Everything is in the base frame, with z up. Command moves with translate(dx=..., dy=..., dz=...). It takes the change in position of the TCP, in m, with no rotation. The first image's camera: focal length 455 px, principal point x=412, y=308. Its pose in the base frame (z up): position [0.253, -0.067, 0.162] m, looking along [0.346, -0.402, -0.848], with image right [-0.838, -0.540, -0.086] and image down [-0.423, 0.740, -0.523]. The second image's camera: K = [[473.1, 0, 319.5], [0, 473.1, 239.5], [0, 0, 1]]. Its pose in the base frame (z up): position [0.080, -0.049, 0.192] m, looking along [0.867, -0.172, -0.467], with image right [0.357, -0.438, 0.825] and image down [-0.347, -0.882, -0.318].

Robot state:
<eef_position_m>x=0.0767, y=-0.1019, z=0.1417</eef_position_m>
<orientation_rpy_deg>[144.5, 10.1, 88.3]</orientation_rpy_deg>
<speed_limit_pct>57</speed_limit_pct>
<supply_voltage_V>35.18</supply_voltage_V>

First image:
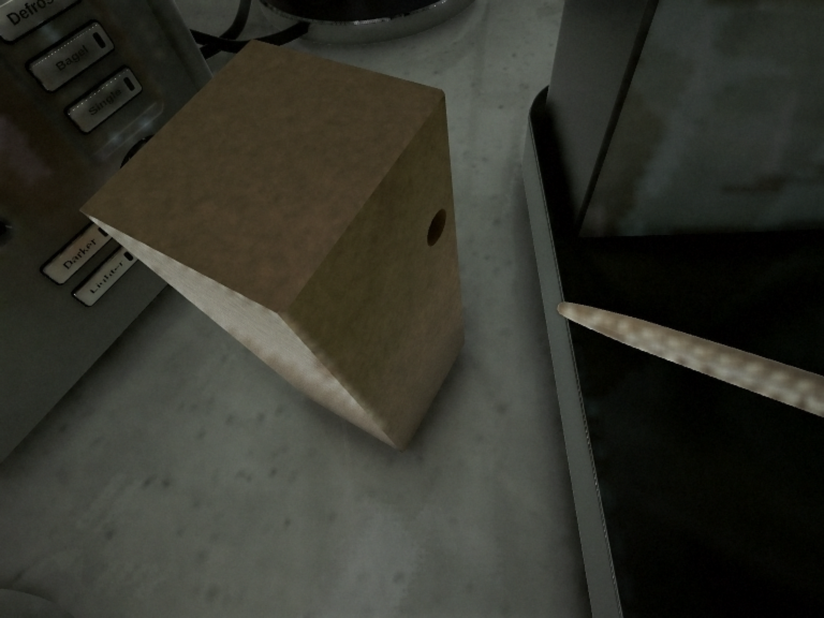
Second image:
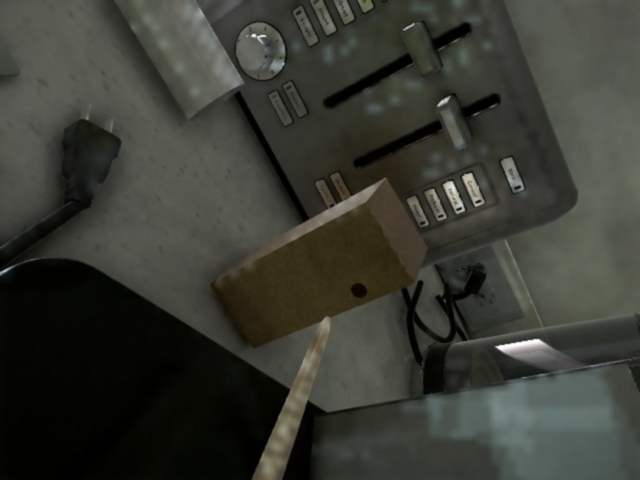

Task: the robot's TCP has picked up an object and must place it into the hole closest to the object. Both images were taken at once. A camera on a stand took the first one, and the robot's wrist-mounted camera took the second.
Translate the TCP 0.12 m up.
translate(dx=0.0000, dy=0.0000, dz=0.1200)

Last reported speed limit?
57%
